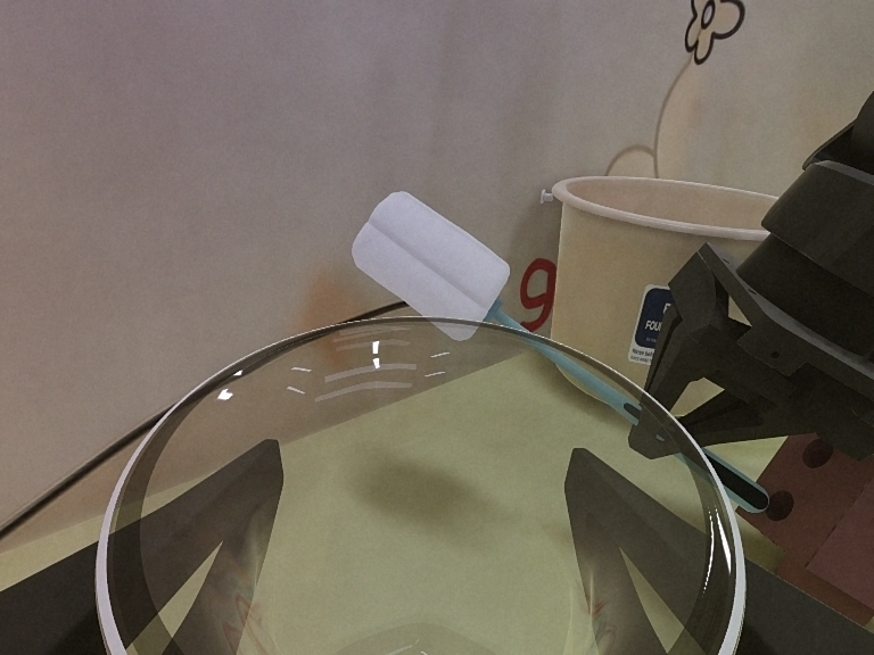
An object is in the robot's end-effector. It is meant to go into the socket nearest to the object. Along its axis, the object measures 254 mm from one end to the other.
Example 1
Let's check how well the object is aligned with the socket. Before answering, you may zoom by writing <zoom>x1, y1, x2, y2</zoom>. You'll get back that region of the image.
<zoom>700, 430, 840, 570</zoom>
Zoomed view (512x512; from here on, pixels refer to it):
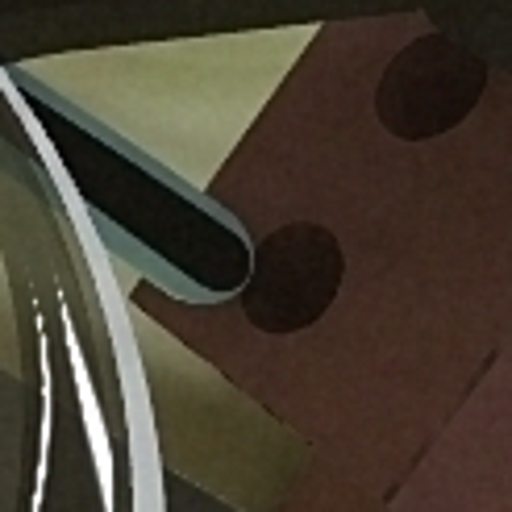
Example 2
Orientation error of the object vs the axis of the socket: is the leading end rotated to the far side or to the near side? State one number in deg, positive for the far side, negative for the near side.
1.6
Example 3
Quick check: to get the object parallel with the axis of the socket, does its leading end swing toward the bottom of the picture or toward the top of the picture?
Up
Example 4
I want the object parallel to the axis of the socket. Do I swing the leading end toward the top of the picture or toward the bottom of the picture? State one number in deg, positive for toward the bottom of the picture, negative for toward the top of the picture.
-4.4
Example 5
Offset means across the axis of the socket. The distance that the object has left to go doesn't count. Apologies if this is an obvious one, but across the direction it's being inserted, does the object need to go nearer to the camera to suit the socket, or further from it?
further
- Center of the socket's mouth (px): [290, 277]
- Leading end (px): [233, 277]
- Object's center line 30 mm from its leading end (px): [65, 157]
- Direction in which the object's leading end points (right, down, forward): [0.81, 0.58, 0.00]
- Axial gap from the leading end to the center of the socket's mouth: 7.8 mm
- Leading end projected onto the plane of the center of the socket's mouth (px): [279, 306]
